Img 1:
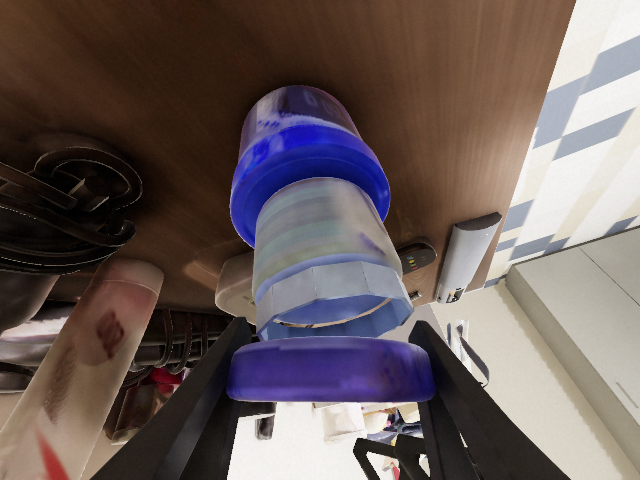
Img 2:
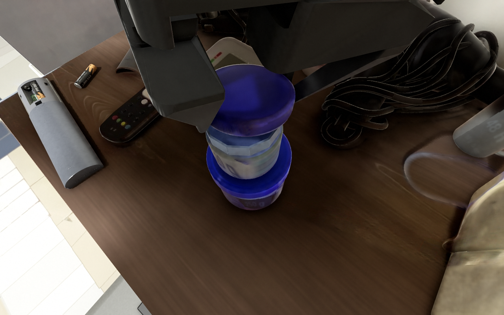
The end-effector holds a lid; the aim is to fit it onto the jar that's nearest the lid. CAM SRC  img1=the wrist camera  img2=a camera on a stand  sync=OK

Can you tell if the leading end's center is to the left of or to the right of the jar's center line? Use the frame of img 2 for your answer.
right
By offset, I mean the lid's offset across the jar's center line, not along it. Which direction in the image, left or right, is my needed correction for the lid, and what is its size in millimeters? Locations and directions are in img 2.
Left, 3.0 mm
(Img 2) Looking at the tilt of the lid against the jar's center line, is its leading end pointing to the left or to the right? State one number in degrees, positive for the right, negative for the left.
-6
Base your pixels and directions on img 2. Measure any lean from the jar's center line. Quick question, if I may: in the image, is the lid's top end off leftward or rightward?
It is off 6° rightward.
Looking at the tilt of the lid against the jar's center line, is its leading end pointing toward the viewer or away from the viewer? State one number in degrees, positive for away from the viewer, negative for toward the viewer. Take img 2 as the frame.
-10
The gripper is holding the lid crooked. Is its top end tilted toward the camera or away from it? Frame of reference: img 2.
away
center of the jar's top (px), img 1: (336, 329)
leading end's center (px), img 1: (330, 350)
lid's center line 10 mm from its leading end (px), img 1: (330, 385)
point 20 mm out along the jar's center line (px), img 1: (349, 397)
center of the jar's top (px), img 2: (242, 113)
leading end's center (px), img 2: (245, 105)
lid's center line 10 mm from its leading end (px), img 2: (246, 92)
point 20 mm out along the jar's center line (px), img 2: (239, 92)
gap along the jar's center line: 6.4 mm
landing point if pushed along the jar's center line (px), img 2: (246, 112)
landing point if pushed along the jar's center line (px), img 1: (327, 330)
